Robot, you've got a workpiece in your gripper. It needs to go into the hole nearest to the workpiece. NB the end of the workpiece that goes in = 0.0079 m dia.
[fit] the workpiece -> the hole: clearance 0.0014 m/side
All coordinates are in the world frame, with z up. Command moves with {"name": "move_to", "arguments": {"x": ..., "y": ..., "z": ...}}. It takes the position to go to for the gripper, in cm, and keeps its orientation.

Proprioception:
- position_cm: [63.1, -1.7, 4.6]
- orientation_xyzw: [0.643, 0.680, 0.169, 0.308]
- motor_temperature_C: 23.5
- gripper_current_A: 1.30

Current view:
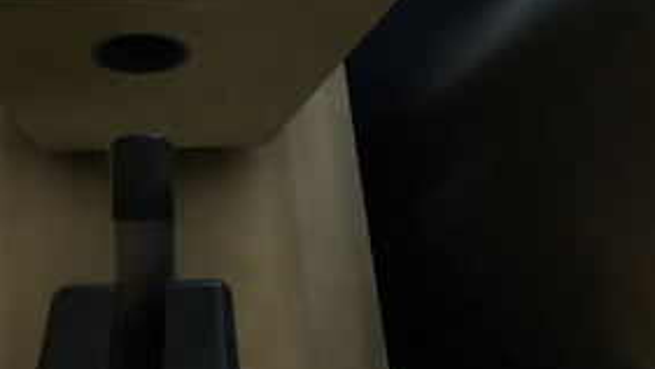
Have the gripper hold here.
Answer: {"name": "move_to", "arguments": {"x": 63.1, "y": -1.7, "z": 4.6}}
